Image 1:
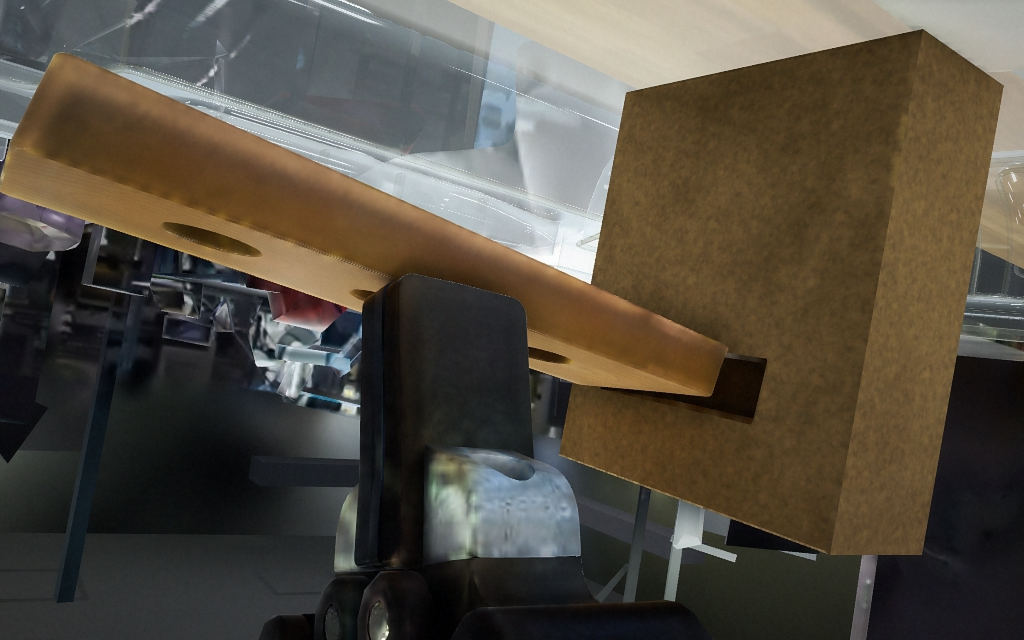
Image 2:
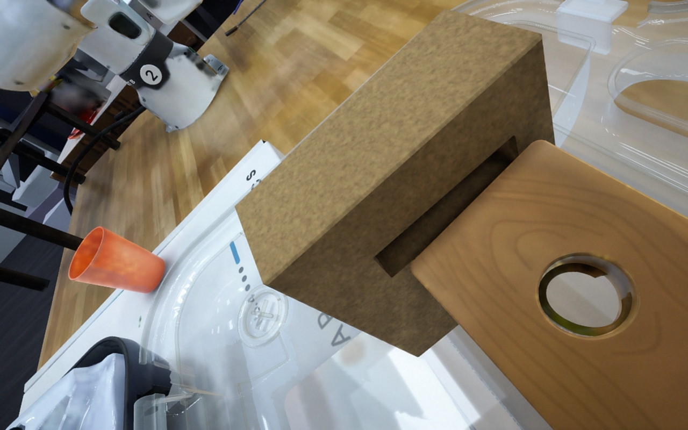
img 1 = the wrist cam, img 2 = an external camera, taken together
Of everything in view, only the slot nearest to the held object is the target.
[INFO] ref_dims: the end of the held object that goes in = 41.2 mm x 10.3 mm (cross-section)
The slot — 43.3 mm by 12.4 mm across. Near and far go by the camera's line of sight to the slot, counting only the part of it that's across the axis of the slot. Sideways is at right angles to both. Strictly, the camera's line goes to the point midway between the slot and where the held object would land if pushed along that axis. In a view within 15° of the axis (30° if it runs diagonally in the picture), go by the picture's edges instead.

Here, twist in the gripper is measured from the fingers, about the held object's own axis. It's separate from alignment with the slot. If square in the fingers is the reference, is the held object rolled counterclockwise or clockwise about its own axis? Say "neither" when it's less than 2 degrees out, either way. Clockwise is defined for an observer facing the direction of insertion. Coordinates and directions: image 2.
clockwise
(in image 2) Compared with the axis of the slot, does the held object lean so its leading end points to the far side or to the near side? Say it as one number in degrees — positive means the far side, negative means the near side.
-9
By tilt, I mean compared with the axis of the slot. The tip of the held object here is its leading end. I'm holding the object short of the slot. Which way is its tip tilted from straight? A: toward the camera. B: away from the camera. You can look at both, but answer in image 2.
A
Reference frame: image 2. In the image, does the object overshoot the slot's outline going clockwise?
No.
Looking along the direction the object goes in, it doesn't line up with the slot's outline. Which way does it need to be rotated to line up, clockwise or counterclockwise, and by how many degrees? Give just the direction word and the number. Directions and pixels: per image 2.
clockwise 5
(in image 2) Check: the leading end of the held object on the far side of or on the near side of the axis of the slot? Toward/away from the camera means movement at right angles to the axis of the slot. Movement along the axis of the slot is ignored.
far side
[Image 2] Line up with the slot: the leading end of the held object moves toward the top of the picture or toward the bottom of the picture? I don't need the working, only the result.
down
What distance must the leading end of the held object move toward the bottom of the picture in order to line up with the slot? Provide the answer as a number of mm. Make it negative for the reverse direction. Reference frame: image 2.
3.2
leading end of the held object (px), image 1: [652, 369]
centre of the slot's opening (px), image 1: [674, 375]
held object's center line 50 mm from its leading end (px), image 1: [445, 289]
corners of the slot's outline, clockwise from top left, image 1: [609, 334], [767, 358], [755, 426], [599, 388]
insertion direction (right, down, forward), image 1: [0.81, 0.16, 0.57]
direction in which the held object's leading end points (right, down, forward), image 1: [0.80, 0.31, 0.52]
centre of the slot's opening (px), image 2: [448, 211]
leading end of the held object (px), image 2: [468, 210]
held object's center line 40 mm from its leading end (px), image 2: [646, 353]
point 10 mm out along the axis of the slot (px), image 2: [477, 237]
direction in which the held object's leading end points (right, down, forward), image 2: [-0.54, -0.61, 0.59]
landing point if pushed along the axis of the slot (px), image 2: [459, 203]
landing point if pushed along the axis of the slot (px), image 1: [663, 371]
